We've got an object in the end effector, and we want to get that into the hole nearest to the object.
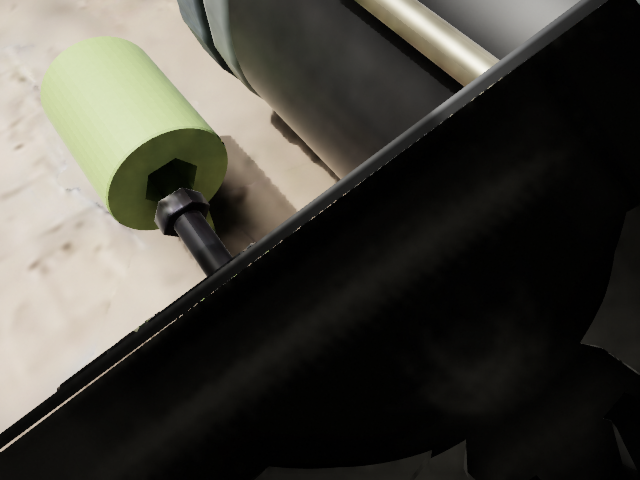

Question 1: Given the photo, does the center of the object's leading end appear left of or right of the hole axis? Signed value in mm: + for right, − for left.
-2.3
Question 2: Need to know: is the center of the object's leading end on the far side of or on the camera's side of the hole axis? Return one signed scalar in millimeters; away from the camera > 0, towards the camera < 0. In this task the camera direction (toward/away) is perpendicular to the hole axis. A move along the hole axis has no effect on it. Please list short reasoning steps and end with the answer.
Leading end at (176, 205), hole at (171, 182)
Gap along the axis ≈ 3.8 mm
Pushed straight in, it lands at (169, 195)
Its miss has a component of 9.6 px away from the camera
Scale that way ≈ 2.67 px/mm
Offset = 9.6 / 2.67 = 3.6 mm
Answer: 3.6
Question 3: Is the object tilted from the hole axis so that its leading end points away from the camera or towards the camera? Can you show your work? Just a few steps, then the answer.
Leading end at (176, 205)
10 mm back along its center line: (197, 234)
If it were straight, that would be at (197, 232)
The difference has a component of 1.6 px away from the camera
At about 2.4 px/mm, that's 1.6 / 2.4 = 0.7 mm
Its back end leans asin(0.7 / 10) = 4° that way, so its leading end points towards the camera
Answer: Towards
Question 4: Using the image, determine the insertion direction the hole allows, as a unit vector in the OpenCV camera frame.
[-0.60, -0.67, 0.44]
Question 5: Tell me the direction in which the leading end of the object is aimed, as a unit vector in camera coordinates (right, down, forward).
[-0.58, -0.72, 0.38]
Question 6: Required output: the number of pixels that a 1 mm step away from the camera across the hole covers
2.7
